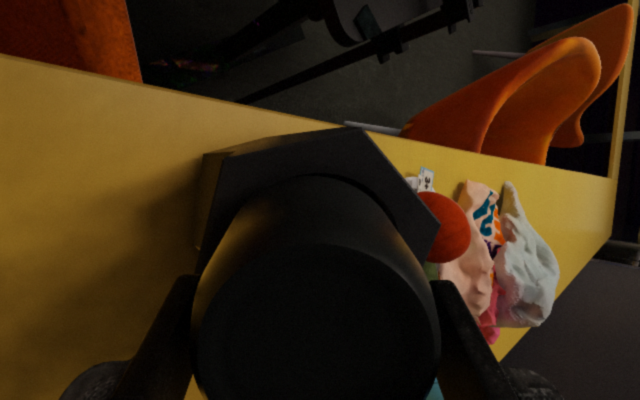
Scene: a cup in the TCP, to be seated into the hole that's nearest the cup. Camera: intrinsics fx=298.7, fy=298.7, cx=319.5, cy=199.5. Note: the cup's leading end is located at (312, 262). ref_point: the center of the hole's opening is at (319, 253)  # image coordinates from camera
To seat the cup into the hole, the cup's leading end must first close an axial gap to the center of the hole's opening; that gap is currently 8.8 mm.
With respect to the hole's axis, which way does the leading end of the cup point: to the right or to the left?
right
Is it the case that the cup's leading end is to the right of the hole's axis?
no
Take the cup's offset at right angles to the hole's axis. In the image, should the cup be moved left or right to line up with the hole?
Right
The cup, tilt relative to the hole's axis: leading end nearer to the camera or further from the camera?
further
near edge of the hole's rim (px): (302, 172)
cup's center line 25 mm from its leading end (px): (312, 282)
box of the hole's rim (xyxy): [233, 173, 400, 324]
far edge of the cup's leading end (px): (328, 343)
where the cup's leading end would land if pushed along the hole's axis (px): (311, 253)
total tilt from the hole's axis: 10°
